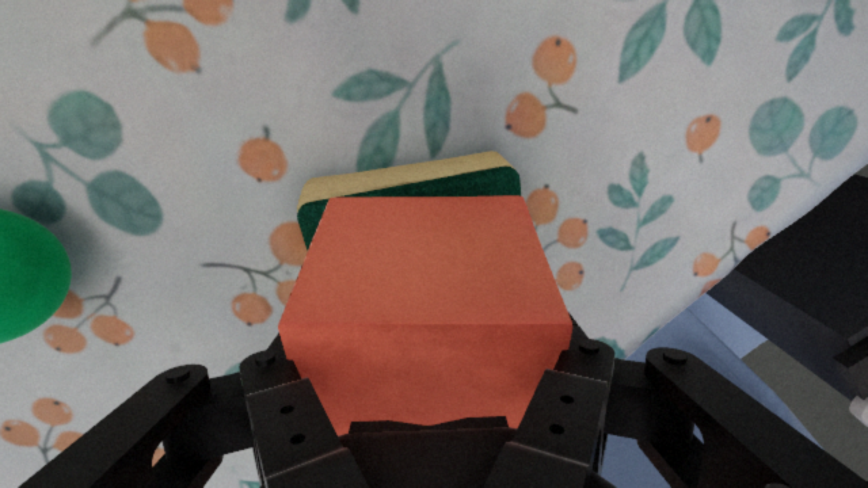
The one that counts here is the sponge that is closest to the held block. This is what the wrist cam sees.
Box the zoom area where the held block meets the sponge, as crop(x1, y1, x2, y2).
crop(180, 38, 630, 488)
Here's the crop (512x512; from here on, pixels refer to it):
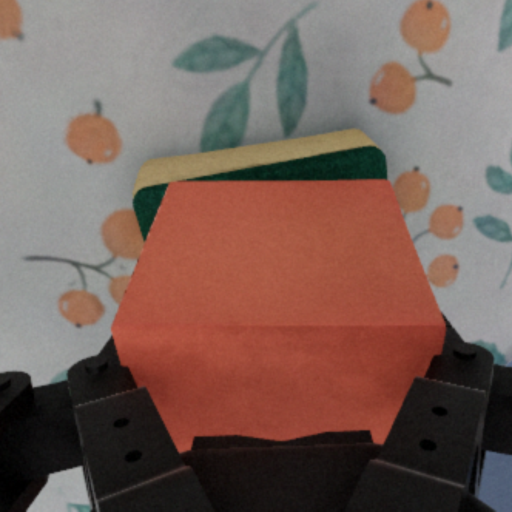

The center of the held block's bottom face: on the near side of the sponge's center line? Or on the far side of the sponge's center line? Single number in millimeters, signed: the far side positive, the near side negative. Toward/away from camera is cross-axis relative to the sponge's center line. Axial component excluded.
-8.3

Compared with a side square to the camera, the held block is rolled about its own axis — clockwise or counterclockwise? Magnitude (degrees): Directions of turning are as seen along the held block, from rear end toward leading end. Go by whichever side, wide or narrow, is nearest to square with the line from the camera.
clockwise, 1 degree

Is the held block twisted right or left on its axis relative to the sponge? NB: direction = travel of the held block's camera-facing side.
right

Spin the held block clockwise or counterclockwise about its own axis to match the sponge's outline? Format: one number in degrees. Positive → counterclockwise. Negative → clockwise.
8

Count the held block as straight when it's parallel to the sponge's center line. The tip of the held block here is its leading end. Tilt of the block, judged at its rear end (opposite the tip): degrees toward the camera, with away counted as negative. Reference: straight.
-7°

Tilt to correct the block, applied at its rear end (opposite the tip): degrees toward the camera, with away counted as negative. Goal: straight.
7°

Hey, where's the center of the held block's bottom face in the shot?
[281, 265]

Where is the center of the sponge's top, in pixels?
[272, 243]

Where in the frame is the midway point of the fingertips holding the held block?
[282, 323]

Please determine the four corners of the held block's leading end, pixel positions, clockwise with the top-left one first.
[168, 180], [392, 177], [372, 333], [191, 337]

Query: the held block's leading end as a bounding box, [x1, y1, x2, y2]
[168, 177, 392, 337]

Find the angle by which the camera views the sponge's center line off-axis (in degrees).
26 degrees

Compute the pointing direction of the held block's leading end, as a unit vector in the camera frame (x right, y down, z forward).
[-0.03, -0.54, 0.84]

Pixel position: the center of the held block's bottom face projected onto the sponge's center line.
[282, 285]

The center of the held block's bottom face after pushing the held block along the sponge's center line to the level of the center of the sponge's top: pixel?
[272, 225]
